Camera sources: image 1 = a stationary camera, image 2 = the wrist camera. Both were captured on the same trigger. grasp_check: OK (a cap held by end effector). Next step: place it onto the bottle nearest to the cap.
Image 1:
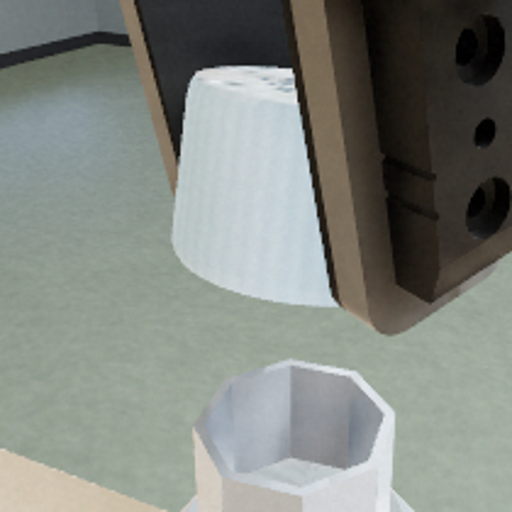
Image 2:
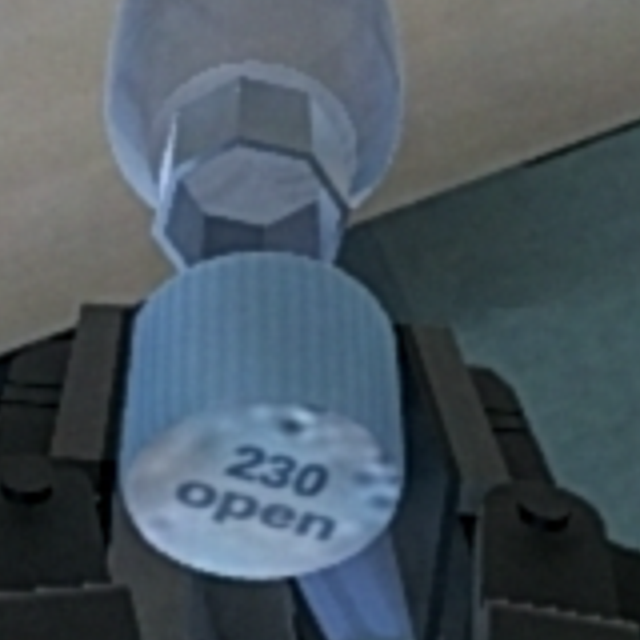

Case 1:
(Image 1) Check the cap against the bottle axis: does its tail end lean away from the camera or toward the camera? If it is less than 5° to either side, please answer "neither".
Away
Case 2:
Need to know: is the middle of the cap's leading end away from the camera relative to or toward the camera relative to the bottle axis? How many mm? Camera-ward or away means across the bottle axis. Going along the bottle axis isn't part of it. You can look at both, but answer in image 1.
Away, 3 mm
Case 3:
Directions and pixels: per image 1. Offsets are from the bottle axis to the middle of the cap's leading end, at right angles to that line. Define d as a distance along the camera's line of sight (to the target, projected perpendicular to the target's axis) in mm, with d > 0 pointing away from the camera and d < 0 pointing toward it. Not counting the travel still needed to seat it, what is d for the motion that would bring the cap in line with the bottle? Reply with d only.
-3
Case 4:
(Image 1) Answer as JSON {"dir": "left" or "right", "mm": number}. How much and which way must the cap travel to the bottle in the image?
{"dir": "left", "mm": 1}
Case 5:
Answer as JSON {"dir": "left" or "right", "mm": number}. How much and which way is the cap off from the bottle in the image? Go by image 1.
{"dir": "right", "mm": 1}
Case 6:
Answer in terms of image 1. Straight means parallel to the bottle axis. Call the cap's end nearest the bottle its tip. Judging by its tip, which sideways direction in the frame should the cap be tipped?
Right
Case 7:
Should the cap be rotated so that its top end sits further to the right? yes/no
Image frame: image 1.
no
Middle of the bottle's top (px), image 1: [295, 419]
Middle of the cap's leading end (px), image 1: [301, 252]
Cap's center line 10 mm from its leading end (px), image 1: [309, 180]
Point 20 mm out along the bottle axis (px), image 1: [296, 295]
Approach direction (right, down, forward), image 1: [-0.02, 0.93, 0.36]
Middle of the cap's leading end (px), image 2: [261, 347]
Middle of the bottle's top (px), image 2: [251, 223]
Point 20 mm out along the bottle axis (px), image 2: [249, 308]
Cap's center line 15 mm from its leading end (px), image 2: [262, 442]
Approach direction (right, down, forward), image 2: [-0.01, -0.41, 0.91]
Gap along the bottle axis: 25 mm
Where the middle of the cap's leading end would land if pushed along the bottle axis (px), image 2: [262, 236]
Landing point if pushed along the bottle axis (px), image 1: [300, 406]
